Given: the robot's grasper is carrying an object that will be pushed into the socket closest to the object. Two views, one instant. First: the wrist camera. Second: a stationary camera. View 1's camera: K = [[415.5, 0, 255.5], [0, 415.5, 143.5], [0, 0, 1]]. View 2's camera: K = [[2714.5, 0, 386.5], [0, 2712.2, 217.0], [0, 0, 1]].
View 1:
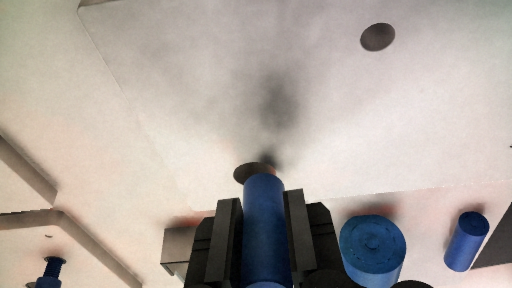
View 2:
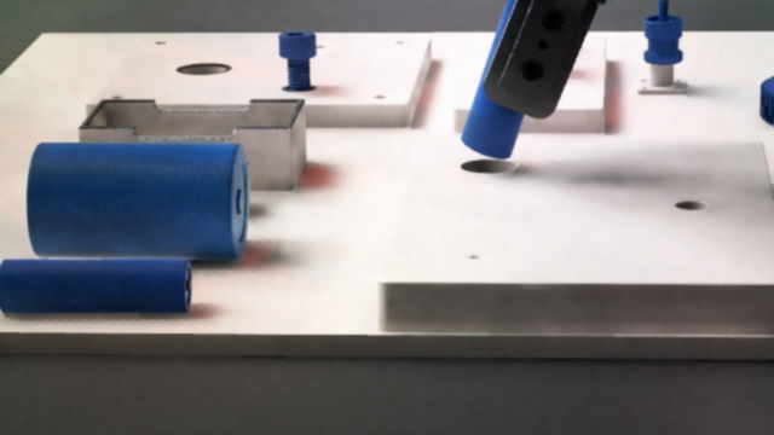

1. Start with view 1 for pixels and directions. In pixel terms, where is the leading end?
(264, 188)
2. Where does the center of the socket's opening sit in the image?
(254, 175)
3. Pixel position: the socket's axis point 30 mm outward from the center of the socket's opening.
(256, 246)
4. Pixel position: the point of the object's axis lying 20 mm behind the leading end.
(264, 225)
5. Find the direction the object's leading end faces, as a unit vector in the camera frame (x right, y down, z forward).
[0.01, -0.54, 0.84]
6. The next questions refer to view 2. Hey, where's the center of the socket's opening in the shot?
(489, 165)
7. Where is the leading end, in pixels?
(485, 149)
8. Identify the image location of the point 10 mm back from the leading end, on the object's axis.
(495, 118)
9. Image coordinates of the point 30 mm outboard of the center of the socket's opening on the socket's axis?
(488, 67)
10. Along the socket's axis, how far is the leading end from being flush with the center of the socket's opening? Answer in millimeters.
6.0 mm
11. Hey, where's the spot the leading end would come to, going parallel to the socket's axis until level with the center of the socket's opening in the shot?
(485, 168)
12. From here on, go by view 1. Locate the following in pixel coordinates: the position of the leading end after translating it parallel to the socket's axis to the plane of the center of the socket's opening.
(263, 175)
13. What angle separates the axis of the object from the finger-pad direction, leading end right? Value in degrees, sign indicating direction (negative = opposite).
0.6
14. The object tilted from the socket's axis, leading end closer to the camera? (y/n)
No
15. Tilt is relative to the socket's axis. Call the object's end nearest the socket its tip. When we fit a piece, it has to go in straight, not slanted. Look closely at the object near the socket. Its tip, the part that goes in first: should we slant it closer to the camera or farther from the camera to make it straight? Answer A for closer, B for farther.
A
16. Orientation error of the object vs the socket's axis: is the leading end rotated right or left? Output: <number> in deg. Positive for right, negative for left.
1.0
